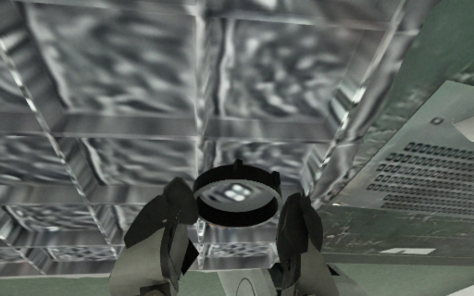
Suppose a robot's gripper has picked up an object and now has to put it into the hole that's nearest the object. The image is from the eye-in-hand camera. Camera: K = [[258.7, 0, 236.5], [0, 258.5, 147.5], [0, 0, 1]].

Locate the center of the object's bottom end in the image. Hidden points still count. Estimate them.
[236, 188]
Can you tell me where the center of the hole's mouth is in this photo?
[260, 176]
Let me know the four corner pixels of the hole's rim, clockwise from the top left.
[203, 140], [330, 143], [301, 202], [202, 202]
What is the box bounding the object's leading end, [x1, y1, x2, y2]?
[195, 161, 277, 209]
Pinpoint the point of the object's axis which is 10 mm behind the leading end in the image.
[236, 204]
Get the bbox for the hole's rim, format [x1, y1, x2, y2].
[202, 140, 330, 202]
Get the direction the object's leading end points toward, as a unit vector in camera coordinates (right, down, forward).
[0.01, -0.72, 0.69]
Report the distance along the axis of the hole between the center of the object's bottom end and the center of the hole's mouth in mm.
10.8 mm
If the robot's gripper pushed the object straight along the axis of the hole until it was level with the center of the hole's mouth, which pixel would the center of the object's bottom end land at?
[235, 172]
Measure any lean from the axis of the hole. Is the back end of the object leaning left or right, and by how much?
Left, 4°
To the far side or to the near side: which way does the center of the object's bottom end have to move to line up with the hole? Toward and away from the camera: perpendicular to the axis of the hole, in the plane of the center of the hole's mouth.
Far side
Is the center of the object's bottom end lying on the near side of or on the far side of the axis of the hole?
Near side
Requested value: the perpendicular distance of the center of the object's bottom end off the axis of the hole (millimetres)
15.2 mm
